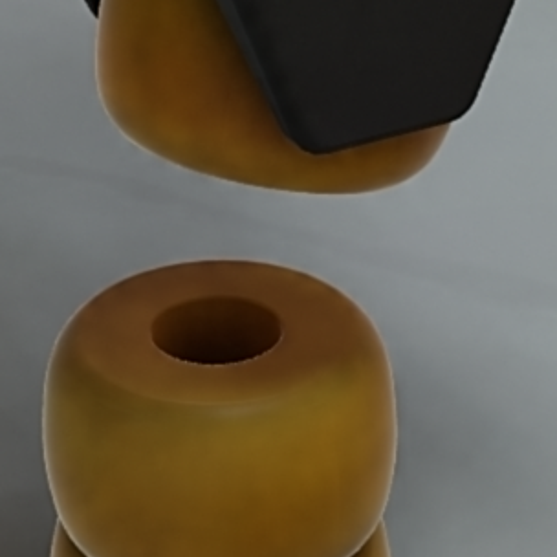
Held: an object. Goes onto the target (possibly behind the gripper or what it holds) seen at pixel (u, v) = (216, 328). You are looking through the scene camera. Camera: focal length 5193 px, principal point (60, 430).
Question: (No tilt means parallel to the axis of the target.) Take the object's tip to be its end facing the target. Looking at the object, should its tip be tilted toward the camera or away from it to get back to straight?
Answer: away
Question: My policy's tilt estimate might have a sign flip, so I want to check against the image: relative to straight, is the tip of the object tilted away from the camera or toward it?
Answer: The tip is tilted toward the camera.
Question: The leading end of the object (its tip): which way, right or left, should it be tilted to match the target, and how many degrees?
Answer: Right, 12°
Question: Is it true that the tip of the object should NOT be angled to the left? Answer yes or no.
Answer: yes
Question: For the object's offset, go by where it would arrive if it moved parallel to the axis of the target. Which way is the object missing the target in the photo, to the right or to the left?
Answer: It's missing it to the right.
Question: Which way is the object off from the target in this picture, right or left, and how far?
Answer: Right, 4.1 mm
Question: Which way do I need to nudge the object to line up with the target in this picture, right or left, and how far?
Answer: Left, 4.1 mm
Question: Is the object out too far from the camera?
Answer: No
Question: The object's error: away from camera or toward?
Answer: Toward the camera.
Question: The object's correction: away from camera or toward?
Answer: Away from the camera.
